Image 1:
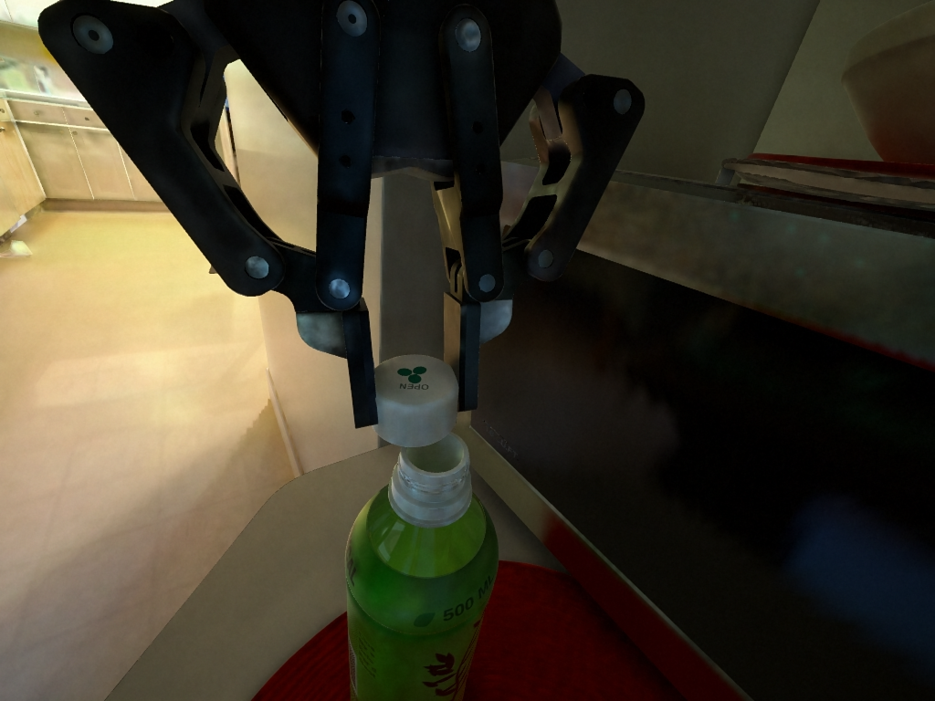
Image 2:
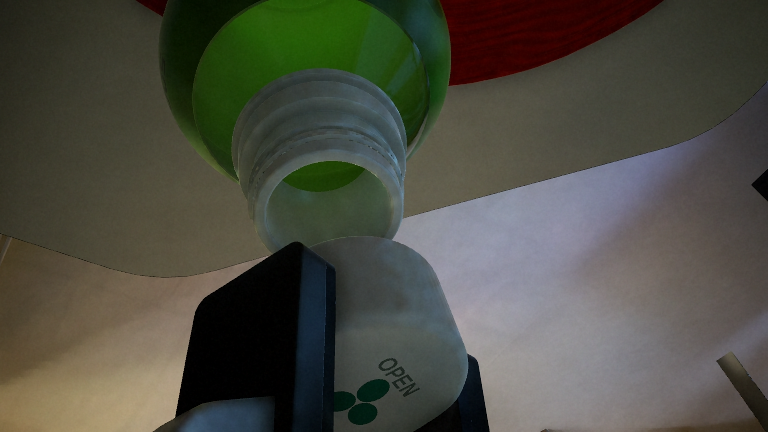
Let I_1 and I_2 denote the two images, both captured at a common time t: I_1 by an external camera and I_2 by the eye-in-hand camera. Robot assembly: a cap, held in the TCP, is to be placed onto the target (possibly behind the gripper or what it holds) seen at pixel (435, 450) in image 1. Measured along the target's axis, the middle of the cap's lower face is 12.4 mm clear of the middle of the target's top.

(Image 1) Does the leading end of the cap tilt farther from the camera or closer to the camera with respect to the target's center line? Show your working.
If it were straight, the cap would be seen about 50° from end-on
It's seen about 47° from end-on
Its tail end leans 50 - 47 = 3° closer to the camera, so its leading end points farther from the camera
Answer: farther

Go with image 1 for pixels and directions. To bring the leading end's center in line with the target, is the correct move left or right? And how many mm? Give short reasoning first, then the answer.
Leading end at (414, 416), target at (435, 450)
Gap along the axis ≈ 12.4 mm
Pushed straight on, it lands at (412, 443)
Its miss has a component of 23.6 px left
Scale that way ≈ 2.74 px/mm
Offset = 23.6 / 2.74 = 8.6 mm
Answer: 8.6 mm right

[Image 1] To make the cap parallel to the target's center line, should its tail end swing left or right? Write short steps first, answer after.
Leading end at (414, 416)
10 mm back along its center line: (414, 394)
If it were straight, that would be at (415, 393)
The difference has a component of 1.4 px left
At about 2.97 px/mm, that's 1.4 / 2.97 = 0.5 mm
Its tail end leans asin(0.5 / 10) = 3° that way, so its leading end points right
Answer: right

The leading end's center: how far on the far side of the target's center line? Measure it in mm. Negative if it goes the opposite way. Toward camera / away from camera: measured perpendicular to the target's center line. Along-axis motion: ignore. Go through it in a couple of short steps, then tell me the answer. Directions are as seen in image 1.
Image 1: leading end at (414, 416), target at (435, 450)
Image 2: leading end at (346, 306), target at (329, 215)
Let g be the gap along the axis, d the offset away from image 1's camera, and s the offset to the right in image 1
s ≈ -8.6 mm
In image 1 it looks 10.6 mm out along the axis: 0.72 g + 0.7 d + 0.03 s = 10.6
In image 2 it looks 0.7 mm across the axis (right is positive): -0.93 d - 0.38 s = 0.7
Solving: g = 12.4 mm, d = 2.8 mm
Answer: 2.8

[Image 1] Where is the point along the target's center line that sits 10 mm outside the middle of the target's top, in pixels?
(437, 429)

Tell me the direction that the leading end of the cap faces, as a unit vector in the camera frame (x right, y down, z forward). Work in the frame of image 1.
[-0.08, 0.84, 0.53]

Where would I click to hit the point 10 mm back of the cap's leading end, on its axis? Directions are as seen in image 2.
(358, 353)

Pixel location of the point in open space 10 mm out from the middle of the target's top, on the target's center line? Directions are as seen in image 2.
(335, 253)

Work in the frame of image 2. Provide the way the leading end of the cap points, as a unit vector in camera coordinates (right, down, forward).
[-0.21, -0.60, 0.77]

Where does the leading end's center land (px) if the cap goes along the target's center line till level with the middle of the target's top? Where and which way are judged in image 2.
(339, 256)

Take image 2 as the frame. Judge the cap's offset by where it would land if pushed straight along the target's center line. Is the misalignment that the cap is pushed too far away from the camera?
Yes

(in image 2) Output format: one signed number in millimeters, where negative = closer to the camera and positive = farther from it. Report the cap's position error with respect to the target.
9.0
